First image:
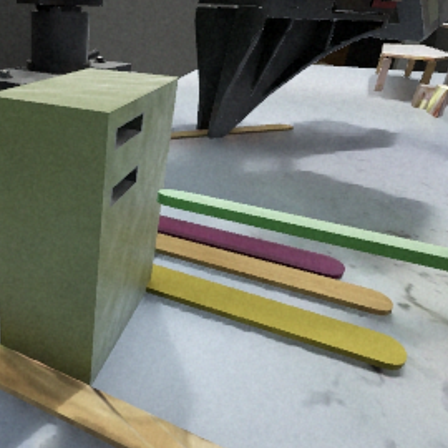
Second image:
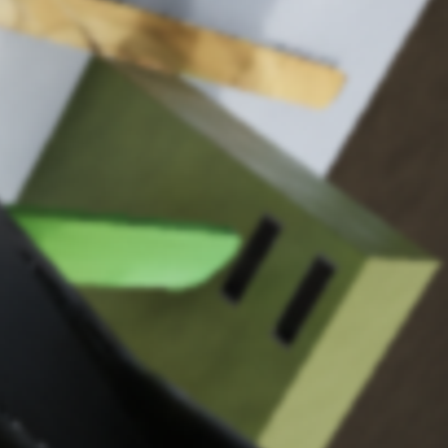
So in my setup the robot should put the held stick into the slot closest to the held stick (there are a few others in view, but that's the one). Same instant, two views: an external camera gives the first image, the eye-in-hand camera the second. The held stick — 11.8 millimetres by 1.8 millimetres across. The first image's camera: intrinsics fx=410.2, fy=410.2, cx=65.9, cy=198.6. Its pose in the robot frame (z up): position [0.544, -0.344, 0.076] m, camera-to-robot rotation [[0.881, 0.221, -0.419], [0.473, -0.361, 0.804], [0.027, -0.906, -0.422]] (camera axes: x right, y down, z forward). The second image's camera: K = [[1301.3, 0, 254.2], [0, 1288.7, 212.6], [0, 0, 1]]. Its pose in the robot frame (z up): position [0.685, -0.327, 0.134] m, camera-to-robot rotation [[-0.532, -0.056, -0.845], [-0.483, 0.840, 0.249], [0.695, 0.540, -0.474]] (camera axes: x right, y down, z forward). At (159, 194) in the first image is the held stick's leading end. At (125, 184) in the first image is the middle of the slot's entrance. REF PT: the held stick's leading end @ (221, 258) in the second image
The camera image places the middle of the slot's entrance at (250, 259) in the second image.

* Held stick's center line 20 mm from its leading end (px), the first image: (273, 220)
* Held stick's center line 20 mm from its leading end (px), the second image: (140, 252)
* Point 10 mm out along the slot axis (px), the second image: (213, 258)
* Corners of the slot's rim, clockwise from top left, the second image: (264, 215), (281, 228), (237, 304), (220, 290)
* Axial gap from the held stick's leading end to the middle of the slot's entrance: 6.8 mm
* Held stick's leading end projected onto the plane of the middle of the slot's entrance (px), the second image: (246, 259)
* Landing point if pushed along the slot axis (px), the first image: (125, 187)

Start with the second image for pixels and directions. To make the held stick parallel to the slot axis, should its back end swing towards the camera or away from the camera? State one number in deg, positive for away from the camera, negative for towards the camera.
+1

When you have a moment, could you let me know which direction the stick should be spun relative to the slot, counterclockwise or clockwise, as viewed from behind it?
Counterclockwise

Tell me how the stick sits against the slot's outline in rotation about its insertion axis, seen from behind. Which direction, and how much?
Clockwise, 16 degrees

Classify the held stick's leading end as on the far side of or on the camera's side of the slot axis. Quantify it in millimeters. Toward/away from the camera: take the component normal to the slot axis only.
0.7 mm to the far side

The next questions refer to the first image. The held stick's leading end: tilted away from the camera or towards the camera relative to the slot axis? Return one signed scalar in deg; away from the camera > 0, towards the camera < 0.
+2

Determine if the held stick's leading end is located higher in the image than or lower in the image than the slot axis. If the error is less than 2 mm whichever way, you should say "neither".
neither

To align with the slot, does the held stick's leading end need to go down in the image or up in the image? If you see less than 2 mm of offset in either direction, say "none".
none
